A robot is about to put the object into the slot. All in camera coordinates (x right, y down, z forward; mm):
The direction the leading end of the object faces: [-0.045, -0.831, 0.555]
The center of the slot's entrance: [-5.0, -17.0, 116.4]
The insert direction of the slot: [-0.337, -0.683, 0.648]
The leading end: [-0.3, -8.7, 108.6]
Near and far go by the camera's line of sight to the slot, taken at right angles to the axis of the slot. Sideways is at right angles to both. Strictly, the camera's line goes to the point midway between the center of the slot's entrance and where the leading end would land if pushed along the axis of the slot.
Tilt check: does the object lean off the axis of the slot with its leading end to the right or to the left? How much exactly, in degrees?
right, 19 degrees
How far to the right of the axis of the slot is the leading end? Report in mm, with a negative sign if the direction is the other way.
+0.5
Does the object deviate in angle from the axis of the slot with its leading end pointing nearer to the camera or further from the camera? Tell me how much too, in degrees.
nearer, 4 degrees
